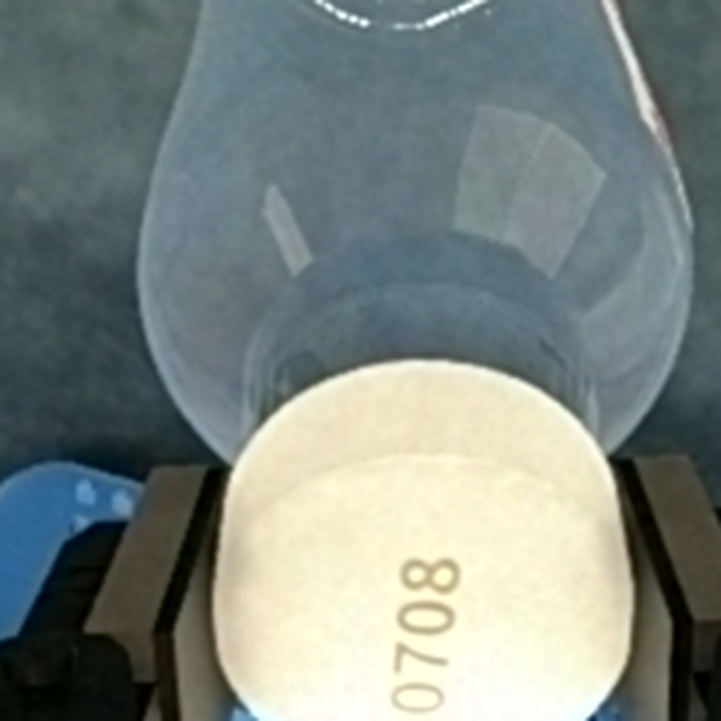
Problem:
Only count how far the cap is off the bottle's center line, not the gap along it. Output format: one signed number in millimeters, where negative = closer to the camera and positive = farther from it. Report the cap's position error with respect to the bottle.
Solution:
2.4
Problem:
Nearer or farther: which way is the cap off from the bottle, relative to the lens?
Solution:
Farther
